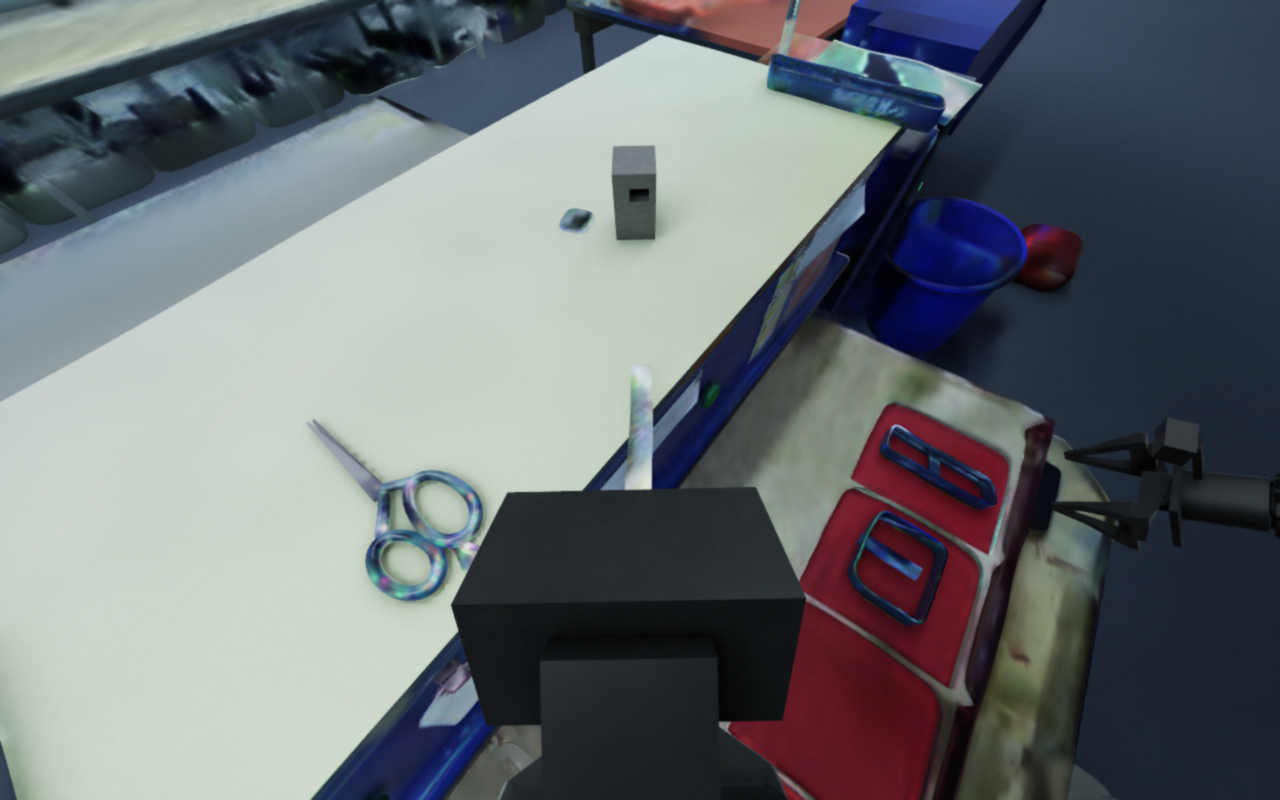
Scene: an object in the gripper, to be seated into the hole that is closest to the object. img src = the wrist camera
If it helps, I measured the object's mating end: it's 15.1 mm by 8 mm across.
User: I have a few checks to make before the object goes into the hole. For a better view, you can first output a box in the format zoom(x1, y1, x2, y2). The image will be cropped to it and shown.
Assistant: zoom(430, 50, 820, 440)
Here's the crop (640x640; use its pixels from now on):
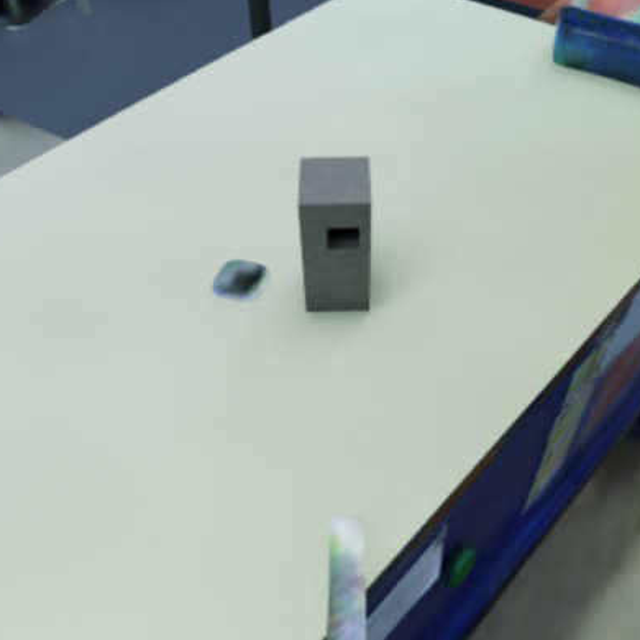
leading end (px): [345, 521]
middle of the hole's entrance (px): [343, 238]
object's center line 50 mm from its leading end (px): [347, 600]
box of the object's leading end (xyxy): [328, 513, 362, 528]
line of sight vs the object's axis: 40 degrees
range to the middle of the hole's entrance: 46.5 cm
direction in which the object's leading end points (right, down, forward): [-0.01, -0.71, 0.71]
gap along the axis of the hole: 216 mm
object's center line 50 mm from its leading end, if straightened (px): [346, 616]
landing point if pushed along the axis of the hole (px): [343, 246]
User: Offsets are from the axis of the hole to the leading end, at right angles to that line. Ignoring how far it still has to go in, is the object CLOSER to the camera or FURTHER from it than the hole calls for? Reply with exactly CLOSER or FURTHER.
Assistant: FURTHER
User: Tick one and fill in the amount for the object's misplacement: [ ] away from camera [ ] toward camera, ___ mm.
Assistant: Away from camera, 5 mm
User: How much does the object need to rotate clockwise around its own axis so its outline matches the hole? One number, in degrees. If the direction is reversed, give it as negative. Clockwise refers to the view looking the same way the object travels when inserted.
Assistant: -6
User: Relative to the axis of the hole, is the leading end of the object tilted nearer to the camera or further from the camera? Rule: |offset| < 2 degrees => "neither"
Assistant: further
